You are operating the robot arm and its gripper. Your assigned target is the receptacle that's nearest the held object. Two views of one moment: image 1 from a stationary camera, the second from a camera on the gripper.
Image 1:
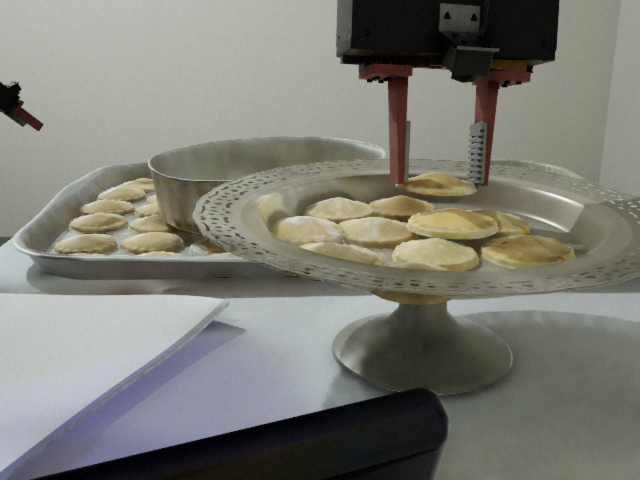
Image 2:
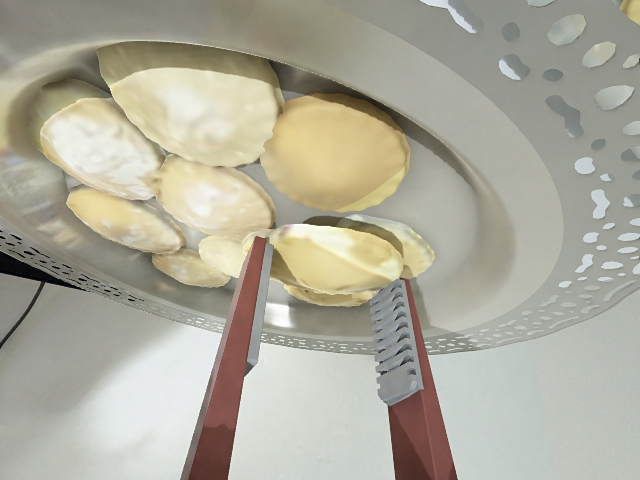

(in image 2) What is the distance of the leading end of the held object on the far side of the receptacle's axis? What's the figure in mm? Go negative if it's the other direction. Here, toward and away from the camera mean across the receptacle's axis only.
-35.3

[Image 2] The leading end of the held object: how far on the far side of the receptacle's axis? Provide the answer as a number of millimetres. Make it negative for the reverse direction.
-35.3

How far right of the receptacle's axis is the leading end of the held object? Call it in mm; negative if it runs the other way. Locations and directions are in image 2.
29.3

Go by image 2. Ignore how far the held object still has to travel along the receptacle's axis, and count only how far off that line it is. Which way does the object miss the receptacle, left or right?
right

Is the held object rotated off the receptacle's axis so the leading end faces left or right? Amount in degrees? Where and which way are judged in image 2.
4° left

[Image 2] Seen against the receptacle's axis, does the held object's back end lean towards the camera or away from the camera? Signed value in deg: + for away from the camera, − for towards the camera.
-2

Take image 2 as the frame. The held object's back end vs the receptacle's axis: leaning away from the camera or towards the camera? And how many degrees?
2° towards

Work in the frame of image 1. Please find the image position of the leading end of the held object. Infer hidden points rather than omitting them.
(437, 188)

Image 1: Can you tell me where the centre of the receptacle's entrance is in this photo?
(430, 212)

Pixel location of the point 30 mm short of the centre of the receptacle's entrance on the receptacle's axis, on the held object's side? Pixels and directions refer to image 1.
(432, 165)

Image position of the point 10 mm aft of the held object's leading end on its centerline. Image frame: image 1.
(438, 174)

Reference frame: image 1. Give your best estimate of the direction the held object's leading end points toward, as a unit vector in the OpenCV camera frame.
[-0.05, 0.97, 0.25]

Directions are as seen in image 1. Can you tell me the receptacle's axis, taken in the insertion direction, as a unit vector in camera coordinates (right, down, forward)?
[0.00, 0.95, 0.31]

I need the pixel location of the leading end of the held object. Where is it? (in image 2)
(332, 261)

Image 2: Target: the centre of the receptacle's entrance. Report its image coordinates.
(260, 271)

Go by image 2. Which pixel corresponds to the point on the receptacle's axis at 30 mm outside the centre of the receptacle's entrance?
(243, 333)

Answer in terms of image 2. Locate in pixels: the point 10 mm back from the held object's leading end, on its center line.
(331, 285)

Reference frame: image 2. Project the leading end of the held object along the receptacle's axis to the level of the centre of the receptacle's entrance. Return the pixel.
(334, 252)

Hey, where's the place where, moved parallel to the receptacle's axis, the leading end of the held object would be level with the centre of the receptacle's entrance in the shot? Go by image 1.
(436, 194)

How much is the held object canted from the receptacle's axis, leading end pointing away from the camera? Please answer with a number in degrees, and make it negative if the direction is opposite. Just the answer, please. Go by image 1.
-4

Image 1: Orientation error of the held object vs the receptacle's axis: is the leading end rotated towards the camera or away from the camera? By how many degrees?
4° towards
